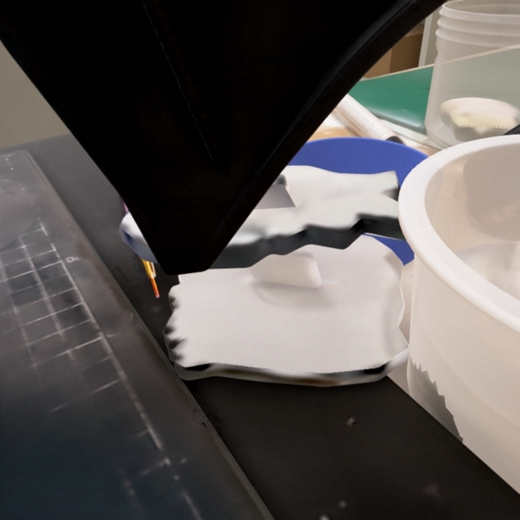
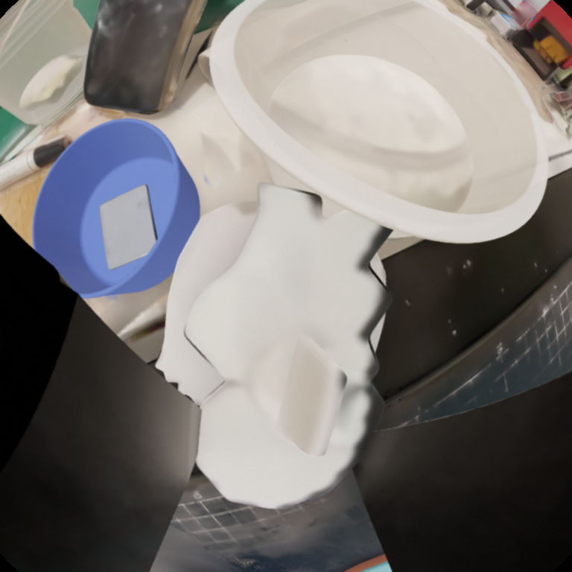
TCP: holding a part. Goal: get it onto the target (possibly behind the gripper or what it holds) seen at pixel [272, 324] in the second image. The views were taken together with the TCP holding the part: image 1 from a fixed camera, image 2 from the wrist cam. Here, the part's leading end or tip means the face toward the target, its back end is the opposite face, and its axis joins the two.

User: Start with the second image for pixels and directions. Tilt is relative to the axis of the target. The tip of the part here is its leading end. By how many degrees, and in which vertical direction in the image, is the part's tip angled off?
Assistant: 5° up
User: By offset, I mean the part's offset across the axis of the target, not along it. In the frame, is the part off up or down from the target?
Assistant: down
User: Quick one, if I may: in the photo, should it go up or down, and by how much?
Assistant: Up, 9 mm
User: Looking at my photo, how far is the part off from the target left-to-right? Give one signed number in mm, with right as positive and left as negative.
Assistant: +4 mm
